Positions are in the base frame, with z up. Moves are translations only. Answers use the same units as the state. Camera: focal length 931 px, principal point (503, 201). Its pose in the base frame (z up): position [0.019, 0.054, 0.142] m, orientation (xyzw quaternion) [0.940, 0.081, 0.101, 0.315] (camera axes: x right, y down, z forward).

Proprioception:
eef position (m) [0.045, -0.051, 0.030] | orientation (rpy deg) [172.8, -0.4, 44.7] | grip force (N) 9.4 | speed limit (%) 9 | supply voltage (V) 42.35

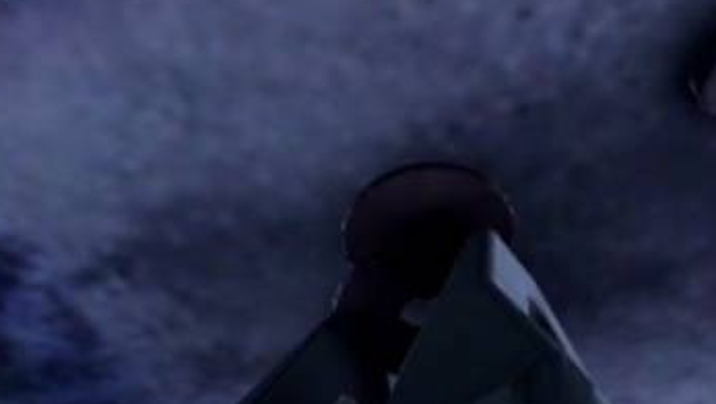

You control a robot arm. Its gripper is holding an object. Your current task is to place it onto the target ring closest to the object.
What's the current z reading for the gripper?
0.030 m
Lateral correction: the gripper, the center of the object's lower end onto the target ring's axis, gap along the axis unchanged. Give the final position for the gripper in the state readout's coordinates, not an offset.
[0.046, -0.046, 0.030]
